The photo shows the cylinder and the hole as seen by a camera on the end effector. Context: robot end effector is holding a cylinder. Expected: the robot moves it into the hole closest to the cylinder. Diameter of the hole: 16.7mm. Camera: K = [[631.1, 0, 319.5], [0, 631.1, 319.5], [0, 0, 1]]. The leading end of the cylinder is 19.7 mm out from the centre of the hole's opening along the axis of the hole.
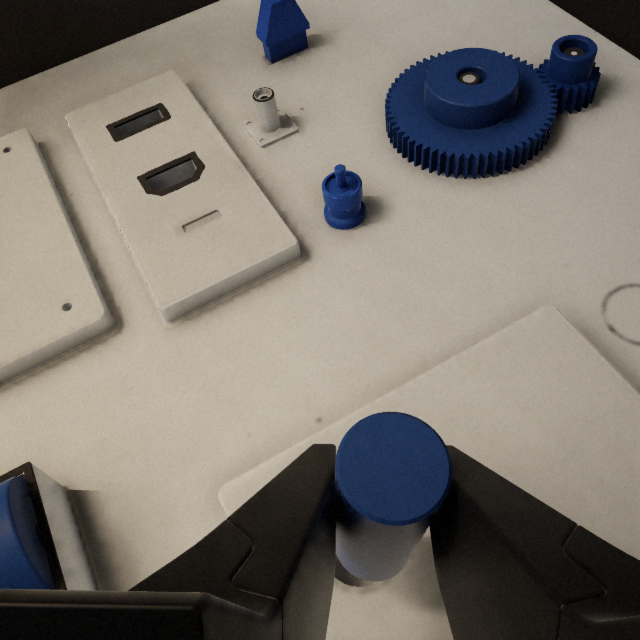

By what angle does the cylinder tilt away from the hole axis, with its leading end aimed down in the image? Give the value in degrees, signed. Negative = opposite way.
-3
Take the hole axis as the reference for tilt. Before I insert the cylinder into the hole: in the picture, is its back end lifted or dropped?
Dropped
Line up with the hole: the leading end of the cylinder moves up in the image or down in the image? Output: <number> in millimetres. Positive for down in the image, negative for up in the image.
-3.2
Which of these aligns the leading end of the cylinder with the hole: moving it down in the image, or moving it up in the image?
up
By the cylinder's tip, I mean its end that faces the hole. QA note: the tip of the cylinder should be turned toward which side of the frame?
Right
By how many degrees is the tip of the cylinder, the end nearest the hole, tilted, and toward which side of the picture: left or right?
6° to the left
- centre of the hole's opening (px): (359, 547)
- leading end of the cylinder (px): (372, 539)
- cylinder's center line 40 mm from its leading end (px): (388, 483)
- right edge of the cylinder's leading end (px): (412, 539)
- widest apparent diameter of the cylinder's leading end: 82 px
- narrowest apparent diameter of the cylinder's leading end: 78 px
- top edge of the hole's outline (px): (357, 511)
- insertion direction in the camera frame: [0.11, 0.55, 0.83]
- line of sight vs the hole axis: 14°
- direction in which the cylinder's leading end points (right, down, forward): [0.01, 0.51, 0.86]
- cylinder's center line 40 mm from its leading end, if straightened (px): (361, 471)
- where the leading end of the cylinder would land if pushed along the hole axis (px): (376, 561)
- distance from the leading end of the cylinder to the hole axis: 5.0 mm
